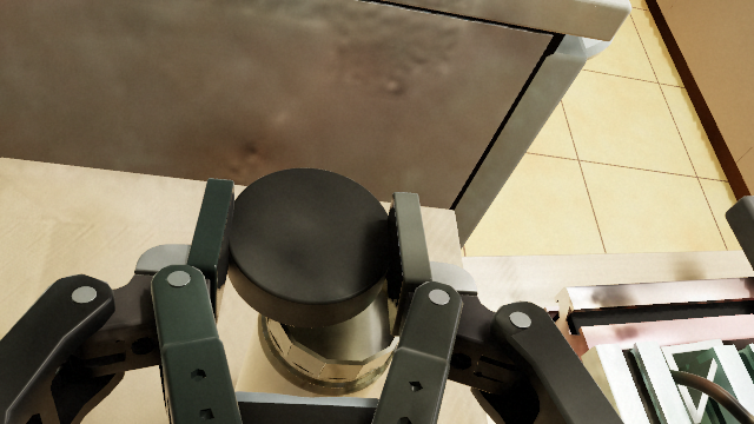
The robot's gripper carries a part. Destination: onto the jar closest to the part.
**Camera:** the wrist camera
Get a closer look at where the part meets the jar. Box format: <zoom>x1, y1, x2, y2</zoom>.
<zoom>170, 84, 510, 424</zoom>
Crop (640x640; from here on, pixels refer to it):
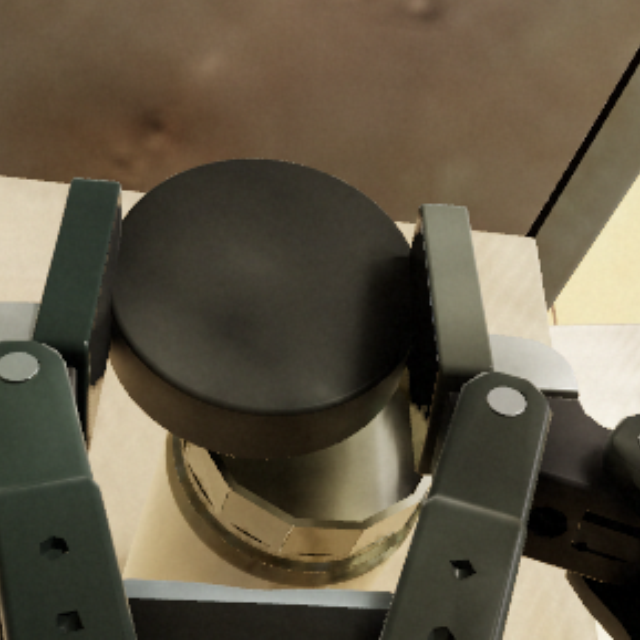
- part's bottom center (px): [258, 325]
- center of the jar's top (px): [323, 407]
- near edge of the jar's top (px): [279, 520]
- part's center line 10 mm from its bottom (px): [265, 288]
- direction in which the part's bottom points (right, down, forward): [-0.18, 0.61, 0.77]
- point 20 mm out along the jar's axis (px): [355, 342]
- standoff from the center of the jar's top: 5.0 mm
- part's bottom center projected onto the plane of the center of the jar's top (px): [252, 342]
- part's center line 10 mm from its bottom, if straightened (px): [271, 291]
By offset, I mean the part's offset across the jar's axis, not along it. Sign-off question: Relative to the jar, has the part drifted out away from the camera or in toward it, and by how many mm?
Out away from the camera, 6.2 mm
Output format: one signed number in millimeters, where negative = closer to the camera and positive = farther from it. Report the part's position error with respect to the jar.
6.2
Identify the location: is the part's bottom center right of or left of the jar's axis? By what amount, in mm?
left, 14.4 mm
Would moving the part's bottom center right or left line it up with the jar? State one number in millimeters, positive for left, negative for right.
-14.4
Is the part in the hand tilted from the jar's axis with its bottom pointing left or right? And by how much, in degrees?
right, 5°
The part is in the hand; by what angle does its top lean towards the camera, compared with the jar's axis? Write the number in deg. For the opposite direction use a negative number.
0
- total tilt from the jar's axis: 5°
